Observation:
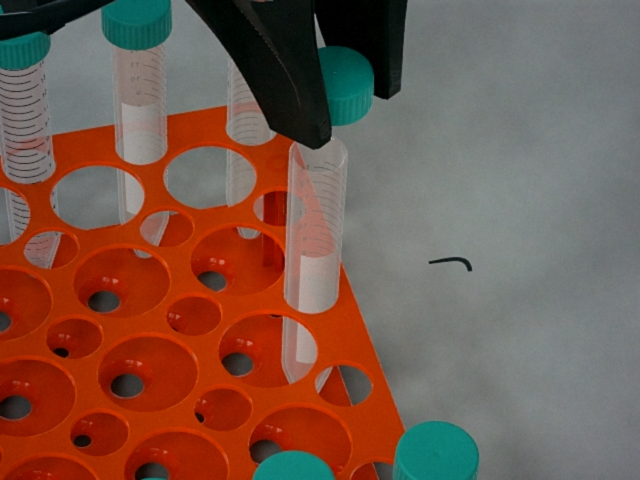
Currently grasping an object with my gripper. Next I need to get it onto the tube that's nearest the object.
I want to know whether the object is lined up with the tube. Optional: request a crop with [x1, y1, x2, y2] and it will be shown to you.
[270, 50, 430, 210]
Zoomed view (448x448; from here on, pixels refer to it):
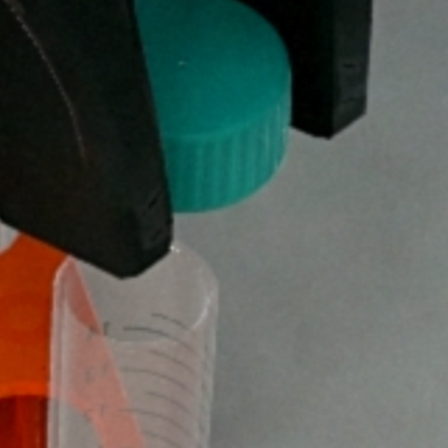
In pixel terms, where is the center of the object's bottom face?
(179, 136)
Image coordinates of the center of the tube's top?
(136, 290)
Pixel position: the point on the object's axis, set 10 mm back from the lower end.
(182, 64)
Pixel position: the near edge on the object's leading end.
(175, 215)
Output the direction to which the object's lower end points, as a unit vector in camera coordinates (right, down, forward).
[-0.03, 0.66, 0.76]
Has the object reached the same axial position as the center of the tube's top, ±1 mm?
No
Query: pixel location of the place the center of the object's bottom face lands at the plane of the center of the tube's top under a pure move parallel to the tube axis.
(171, 285)
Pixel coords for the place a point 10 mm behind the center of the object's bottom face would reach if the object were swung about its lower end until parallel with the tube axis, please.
(183, 63)
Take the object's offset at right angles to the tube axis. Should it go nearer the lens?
Yes
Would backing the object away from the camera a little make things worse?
Yes
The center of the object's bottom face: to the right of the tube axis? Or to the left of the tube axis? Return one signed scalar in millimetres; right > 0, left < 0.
4
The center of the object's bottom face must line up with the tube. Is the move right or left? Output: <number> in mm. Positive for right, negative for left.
-4
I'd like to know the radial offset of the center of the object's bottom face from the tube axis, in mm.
4 mm
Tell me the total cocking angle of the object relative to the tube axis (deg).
1°
